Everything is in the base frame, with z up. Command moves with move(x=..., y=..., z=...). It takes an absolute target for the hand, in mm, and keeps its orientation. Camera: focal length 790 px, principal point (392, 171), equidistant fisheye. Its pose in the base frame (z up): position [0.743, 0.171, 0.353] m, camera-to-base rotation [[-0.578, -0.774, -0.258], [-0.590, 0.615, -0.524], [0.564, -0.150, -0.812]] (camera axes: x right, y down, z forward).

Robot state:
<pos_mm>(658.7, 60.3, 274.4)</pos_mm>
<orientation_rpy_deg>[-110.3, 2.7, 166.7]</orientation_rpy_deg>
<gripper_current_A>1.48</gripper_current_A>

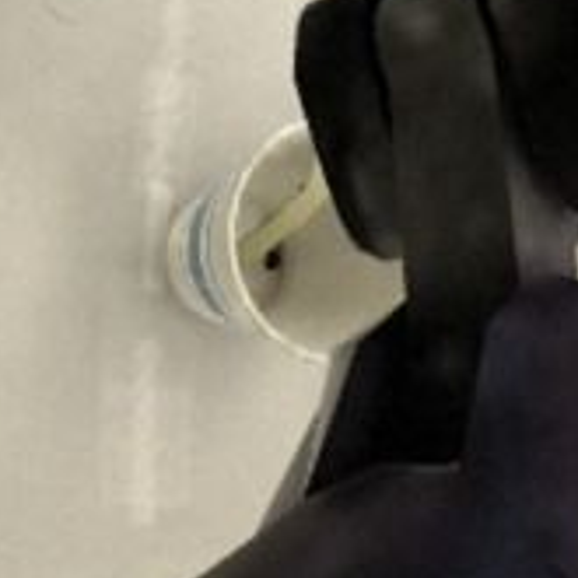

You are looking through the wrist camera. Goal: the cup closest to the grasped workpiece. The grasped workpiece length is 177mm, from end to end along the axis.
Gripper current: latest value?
1.48 A

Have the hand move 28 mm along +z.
move(x=658.7, y=60.3, z=302.4)
